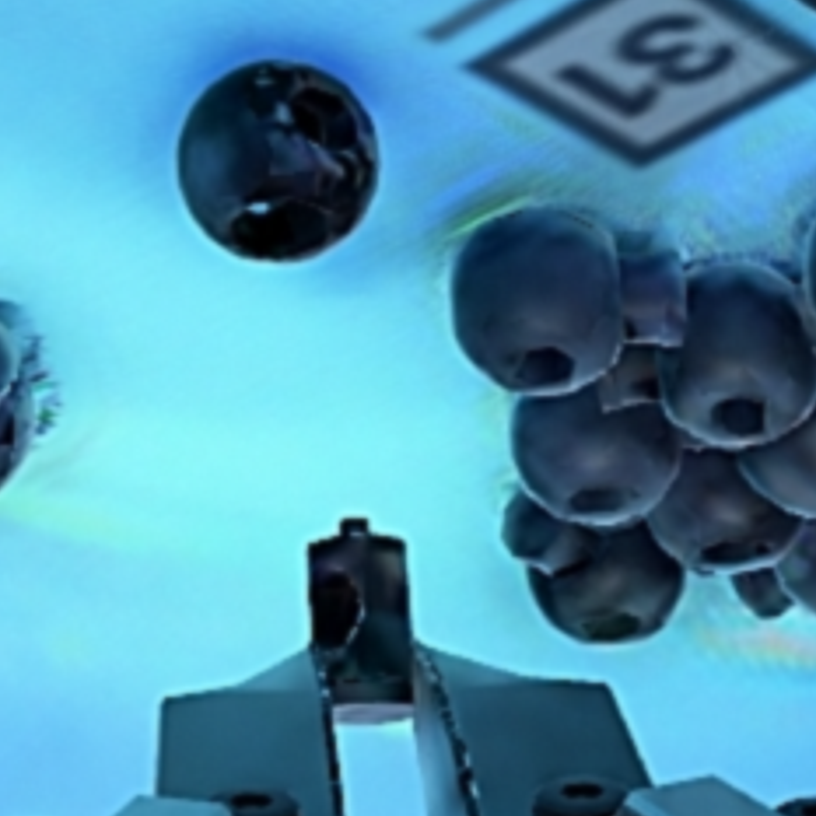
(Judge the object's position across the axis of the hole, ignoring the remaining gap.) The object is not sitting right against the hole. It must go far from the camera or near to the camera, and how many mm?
Near to the camera, by 4 mm.

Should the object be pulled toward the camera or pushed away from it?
pulled

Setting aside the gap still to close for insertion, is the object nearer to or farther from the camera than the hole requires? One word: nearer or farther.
farther

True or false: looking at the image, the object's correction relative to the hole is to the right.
False

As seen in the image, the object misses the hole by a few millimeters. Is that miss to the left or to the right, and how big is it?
To the right, 5 mm

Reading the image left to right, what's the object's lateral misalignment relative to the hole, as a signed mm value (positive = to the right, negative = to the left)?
+5 mm

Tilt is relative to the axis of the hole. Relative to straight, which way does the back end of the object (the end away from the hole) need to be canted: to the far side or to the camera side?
Camera side

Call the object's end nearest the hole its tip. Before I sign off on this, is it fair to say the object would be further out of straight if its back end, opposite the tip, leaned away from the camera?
Yes
